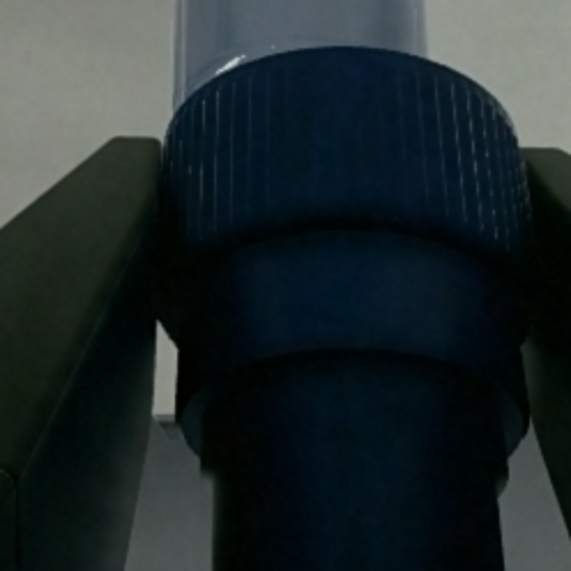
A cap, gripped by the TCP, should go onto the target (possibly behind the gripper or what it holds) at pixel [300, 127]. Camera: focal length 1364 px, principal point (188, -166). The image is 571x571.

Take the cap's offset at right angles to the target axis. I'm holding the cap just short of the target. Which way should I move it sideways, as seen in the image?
Left.
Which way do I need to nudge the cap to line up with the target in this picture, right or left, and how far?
Left, 2.9 mm
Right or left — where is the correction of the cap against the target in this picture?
Left
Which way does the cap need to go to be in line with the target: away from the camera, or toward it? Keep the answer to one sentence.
It needs to go toward the camera.
